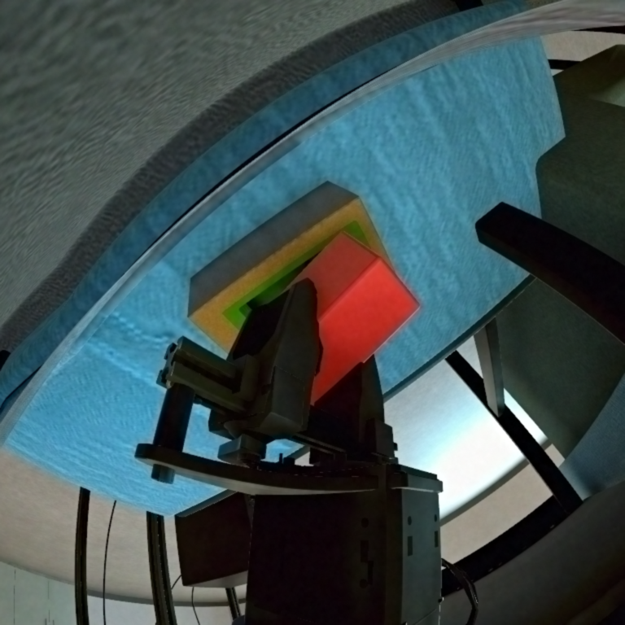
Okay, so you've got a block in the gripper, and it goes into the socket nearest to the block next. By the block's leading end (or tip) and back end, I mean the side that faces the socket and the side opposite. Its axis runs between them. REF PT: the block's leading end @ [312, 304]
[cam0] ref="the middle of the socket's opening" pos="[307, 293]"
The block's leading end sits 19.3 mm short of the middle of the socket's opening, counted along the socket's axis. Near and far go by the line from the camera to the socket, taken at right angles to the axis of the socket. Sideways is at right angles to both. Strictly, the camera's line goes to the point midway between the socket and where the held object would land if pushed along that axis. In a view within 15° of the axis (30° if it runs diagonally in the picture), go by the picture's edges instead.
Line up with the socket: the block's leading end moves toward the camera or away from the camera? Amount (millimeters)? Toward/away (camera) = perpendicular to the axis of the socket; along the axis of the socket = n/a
away, 7 mm
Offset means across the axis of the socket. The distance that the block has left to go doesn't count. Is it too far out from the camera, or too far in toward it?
Too far in toward the camera, 7 mm.
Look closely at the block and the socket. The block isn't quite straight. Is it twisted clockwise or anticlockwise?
anticlockwise
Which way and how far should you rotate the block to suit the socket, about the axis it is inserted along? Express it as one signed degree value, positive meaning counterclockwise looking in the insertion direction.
-12°
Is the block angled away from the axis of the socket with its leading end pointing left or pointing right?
left
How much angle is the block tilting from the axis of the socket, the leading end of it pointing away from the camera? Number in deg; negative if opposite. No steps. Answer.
2
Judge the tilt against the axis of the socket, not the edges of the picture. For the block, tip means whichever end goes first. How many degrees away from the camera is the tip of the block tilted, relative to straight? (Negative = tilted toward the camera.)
2°
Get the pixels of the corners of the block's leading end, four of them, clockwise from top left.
[341, 228], [382, 273], [288, 367], [238, 337]
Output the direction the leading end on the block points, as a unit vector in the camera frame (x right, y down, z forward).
[-0.32, -0.50, 0.81]
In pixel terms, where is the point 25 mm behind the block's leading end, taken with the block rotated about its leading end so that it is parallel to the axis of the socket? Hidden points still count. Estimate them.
[333, 341]
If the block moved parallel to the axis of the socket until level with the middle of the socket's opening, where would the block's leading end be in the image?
[300, 283]
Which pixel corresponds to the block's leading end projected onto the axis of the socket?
[320, 315]
